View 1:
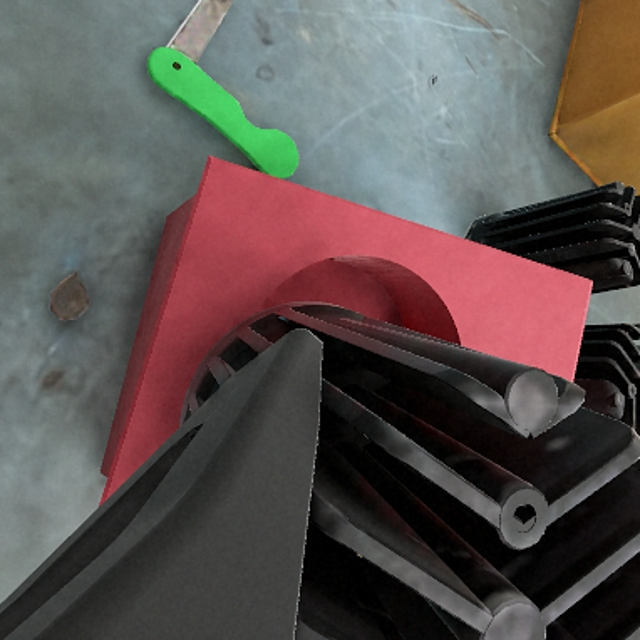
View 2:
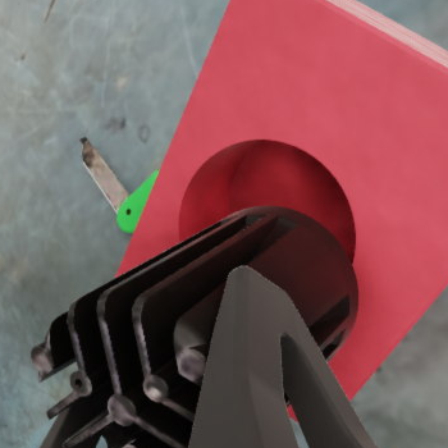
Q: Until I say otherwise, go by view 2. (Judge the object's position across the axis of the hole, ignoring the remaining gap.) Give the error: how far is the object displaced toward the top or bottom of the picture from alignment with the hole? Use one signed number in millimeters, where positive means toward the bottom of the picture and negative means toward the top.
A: +14.2 mm

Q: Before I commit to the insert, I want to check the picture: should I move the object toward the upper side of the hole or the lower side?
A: Move it toward the upper side in the picture.

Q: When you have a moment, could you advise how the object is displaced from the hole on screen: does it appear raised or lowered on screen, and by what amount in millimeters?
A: Lowered, 14.2 mm

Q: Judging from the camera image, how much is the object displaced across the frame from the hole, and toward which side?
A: 5.7 mm toward the right

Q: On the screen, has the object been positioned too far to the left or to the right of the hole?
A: It has been positioned too far to the right.

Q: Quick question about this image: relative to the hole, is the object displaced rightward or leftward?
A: It's displaced rightward.

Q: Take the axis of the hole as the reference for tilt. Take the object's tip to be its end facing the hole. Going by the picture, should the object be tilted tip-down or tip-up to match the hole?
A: tip-up

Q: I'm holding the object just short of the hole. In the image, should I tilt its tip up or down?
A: Up
